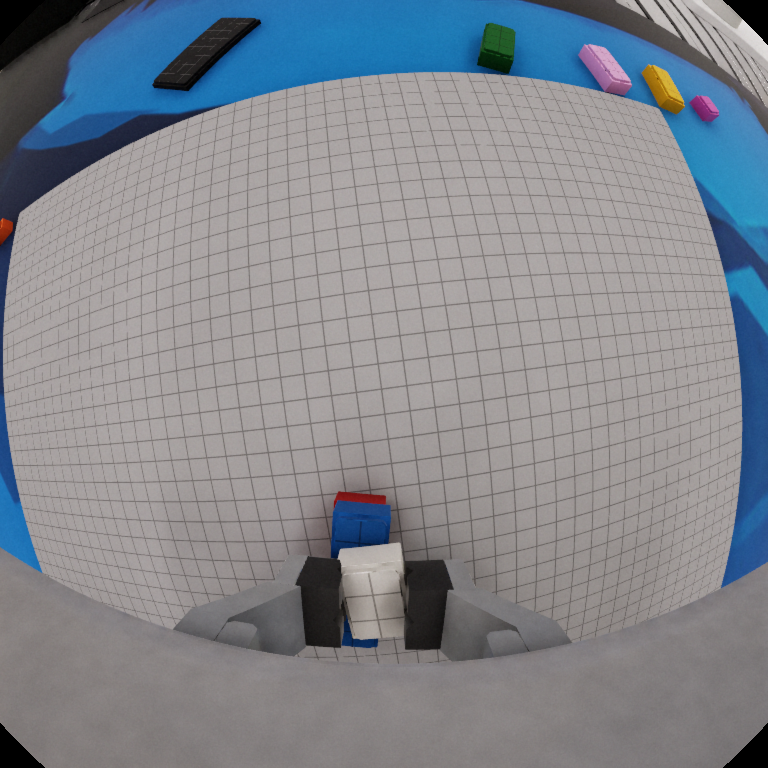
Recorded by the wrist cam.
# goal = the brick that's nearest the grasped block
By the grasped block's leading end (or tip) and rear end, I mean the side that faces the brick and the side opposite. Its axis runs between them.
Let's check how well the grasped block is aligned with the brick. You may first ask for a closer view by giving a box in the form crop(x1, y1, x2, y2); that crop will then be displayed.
crop(210, 440, 490, 720)
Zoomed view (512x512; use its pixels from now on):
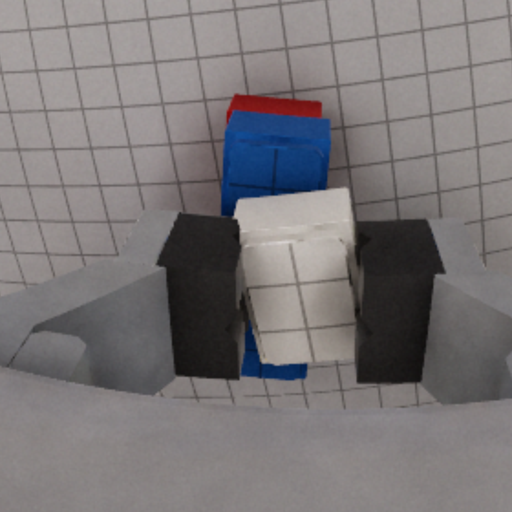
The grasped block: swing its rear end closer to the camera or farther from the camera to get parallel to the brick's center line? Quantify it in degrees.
closer, 1°
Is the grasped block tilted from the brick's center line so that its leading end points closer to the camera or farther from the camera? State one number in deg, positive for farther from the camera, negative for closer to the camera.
-1
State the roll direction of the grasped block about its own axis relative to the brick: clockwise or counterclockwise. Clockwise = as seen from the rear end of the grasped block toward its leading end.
counterclockwise
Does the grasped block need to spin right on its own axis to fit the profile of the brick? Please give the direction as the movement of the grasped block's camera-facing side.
yes
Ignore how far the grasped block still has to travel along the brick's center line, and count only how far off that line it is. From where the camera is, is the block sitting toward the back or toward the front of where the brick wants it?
front
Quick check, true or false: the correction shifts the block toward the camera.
False
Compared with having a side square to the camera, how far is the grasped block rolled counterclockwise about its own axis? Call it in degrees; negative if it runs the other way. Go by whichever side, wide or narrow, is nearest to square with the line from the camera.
11
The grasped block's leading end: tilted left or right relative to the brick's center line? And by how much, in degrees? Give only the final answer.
0°
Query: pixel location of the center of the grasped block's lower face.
(304, 261)
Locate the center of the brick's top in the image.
(266, 276)
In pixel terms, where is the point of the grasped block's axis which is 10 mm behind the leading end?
(302, 300)
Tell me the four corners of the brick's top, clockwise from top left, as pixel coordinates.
(228, 141), (324, 150), (300, 383), (219, 375)
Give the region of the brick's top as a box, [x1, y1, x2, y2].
[219, 141, 324, 383]
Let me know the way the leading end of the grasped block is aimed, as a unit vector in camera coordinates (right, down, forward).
[0.00, -0.02, 1.00]
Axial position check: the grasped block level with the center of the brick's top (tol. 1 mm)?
no
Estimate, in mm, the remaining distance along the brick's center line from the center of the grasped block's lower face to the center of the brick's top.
3.2 mm
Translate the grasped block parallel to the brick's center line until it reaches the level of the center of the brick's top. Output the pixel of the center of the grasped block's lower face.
(305, 250)
